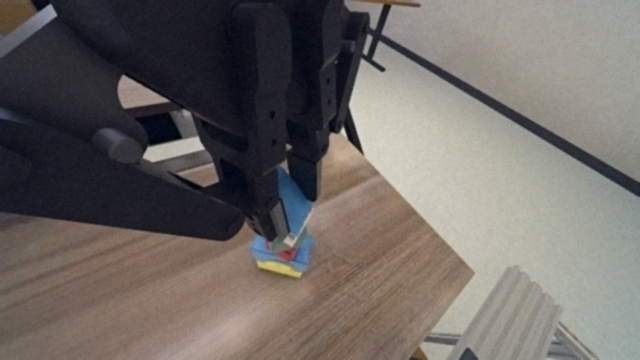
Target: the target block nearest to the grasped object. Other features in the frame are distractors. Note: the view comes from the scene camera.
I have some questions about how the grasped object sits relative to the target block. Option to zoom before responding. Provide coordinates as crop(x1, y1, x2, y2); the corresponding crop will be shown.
crop(220, 190, 320, 290)
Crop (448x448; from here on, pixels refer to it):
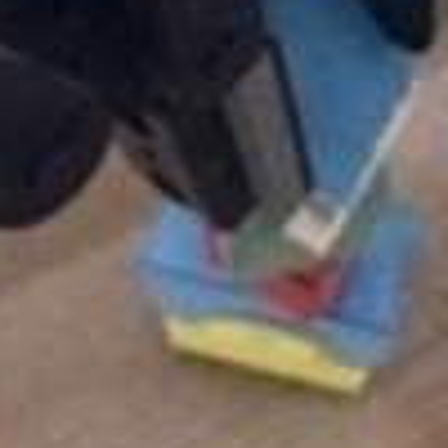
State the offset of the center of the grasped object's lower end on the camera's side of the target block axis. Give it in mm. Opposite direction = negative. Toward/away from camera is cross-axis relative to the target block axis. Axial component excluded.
+0.3
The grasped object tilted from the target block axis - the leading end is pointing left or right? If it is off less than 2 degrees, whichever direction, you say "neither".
neither
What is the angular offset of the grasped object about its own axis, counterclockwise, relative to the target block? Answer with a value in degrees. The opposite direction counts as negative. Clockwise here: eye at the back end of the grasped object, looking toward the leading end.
+6
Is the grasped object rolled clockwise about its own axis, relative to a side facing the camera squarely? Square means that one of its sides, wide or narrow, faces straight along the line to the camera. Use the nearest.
yes
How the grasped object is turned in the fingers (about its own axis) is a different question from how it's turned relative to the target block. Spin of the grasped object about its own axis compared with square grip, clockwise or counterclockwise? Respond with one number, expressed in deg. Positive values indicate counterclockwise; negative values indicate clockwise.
+13
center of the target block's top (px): (303, 105)
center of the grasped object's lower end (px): (303, 97)
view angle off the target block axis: 27 degrees
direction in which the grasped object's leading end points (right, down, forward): [-0.17, 0.60, 0.78]
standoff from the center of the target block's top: 3.2 mm
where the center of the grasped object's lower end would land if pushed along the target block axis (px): (302, 106)
